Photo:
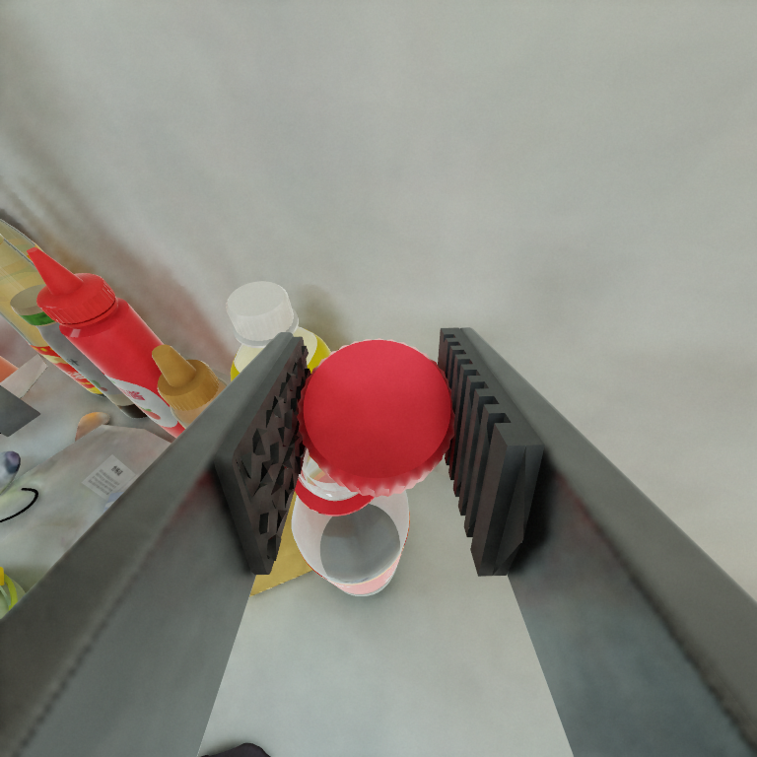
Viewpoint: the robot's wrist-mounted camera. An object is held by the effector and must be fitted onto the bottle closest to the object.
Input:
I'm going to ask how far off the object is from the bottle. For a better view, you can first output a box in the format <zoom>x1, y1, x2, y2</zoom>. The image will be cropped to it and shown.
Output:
<zoom>260, 320, 600, 660</zoom>
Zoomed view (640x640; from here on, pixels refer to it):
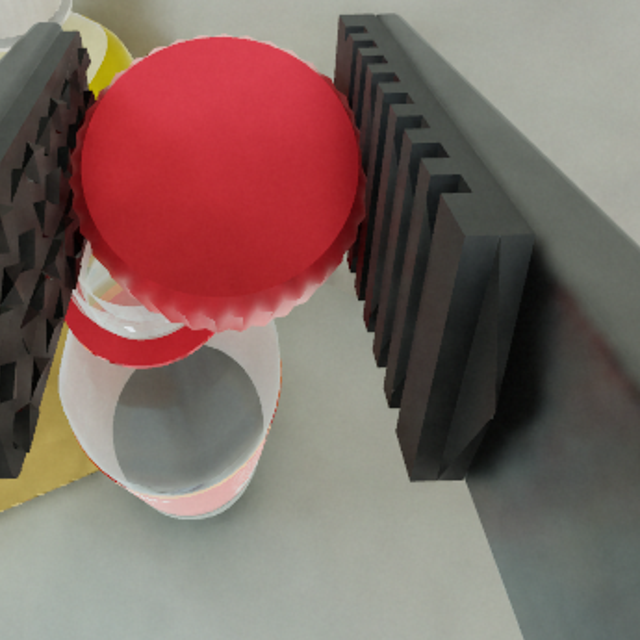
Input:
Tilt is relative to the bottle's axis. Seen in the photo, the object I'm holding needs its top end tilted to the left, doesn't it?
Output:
No
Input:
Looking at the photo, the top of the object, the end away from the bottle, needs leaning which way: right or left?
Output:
right
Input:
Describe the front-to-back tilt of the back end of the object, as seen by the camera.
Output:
Leaning toward the camera
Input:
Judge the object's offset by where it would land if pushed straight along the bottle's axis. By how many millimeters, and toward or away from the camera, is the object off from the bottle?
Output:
8.4 mm toward the camera.
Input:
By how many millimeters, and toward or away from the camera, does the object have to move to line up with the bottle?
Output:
8.4 mm away from the camera.
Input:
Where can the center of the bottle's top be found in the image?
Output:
(138, 237)
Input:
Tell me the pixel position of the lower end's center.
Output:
(221, 202)
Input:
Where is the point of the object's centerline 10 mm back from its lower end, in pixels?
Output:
(220, 175)
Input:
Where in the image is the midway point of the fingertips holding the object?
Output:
(219, 110)
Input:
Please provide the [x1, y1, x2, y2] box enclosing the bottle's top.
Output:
[58, 169, 216, 316]
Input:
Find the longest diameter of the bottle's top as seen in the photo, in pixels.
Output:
162
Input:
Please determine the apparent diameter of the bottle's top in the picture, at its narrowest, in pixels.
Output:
143
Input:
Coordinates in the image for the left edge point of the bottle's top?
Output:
(57, 251)
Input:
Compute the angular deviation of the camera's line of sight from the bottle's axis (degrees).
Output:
26
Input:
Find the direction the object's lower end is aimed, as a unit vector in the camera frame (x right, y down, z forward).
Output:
[0.01, 0.44, 0.90]
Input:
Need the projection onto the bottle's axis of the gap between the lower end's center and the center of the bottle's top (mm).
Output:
22.8
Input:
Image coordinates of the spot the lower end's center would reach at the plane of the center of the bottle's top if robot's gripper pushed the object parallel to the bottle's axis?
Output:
(222, 273)
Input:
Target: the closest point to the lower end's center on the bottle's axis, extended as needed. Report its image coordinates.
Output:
(117, 161)
